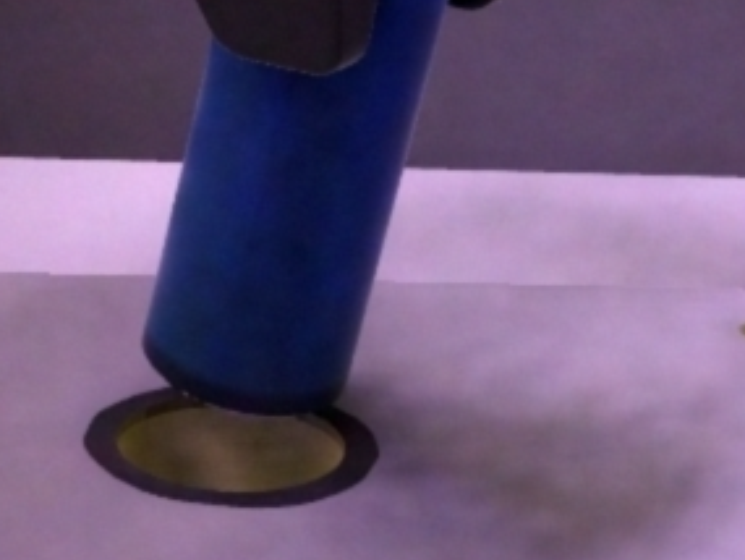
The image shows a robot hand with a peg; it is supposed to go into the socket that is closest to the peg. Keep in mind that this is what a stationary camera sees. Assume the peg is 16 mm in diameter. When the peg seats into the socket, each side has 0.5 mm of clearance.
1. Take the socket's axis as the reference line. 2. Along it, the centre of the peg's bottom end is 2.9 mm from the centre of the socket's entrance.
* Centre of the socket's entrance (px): [231, 442]
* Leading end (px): [243, 363]
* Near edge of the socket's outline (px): [228, 492]
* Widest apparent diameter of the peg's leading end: 210 px
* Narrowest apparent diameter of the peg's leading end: 106 px
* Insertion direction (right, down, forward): [-0.08, 0.92, 0.39]
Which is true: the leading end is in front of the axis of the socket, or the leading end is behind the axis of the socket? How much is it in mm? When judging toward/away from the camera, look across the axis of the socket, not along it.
Behind, 8 mm
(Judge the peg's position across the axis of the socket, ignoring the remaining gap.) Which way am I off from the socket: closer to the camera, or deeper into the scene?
Deeper into the scene.
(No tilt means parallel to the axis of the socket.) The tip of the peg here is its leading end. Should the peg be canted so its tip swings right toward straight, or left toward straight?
Right
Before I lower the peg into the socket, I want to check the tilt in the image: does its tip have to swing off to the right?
Yes
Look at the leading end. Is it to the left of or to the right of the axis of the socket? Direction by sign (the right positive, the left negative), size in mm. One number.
1
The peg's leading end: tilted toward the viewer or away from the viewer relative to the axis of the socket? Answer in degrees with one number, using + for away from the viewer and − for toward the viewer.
7
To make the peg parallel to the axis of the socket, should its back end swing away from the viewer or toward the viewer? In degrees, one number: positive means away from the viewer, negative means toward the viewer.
7
